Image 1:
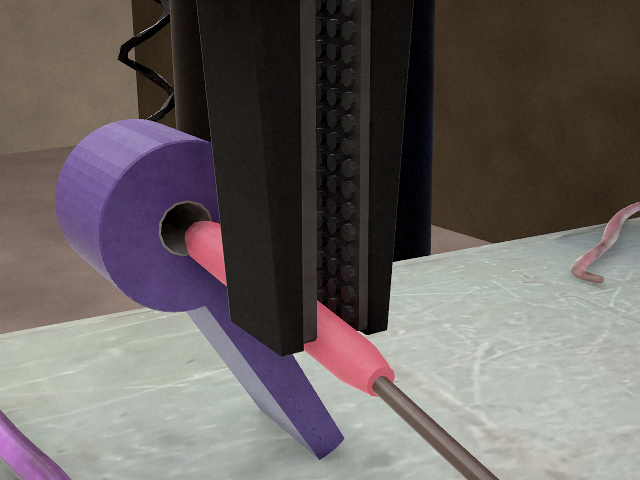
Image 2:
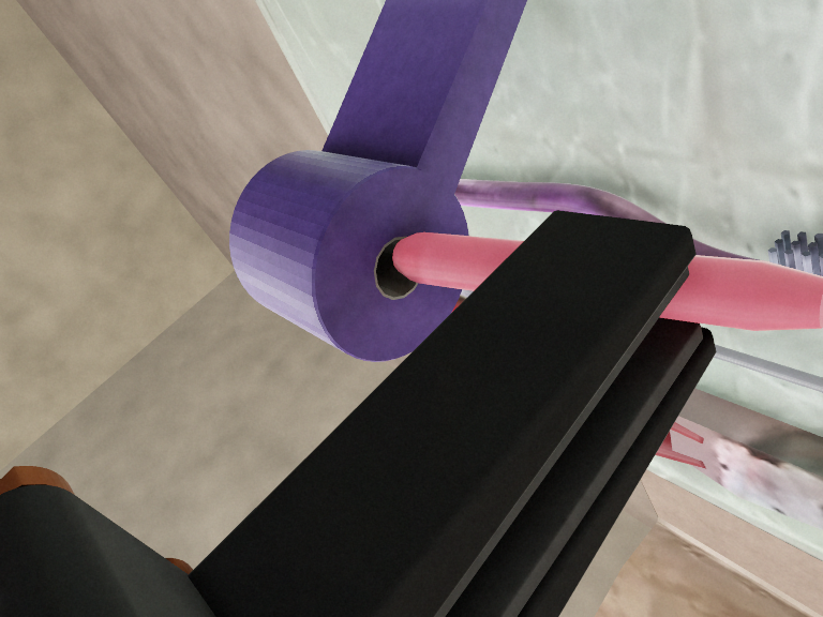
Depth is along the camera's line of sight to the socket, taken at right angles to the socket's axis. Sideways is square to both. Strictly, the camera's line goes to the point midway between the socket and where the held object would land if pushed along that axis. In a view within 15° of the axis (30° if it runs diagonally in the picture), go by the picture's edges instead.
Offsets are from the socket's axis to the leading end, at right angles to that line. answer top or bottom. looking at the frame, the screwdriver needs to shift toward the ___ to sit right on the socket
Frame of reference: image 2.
bottom
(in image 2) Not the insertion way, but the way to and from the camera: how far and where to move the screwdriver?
1.1 mm farther from the camera
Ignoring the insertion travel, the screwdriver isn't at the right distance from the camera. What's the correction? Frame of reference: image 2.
Move it farther from the camera.
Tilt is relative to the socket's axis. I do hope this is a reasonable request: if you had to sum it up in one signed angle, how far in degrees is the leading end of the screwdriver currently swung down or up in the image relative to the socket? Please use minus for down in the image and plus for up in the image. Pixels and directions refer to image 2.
-7.8°
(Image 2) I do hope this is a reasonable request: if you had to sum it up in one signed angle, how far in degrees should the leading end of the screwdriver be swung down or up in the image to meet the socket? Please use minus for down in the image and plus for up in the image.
+7.8°
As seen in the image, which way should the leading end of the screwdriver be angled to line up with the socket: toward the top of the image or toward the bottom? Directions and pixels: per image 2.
top
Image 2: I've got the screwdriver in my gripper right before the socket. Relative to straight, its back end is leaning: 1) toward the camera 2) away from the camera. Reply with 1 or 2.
2
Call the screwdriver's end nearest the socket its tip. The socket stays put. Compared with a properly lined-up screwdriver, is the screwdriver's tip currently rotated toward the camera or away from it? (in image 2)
The tip is rotated 3.1° toward the camera.
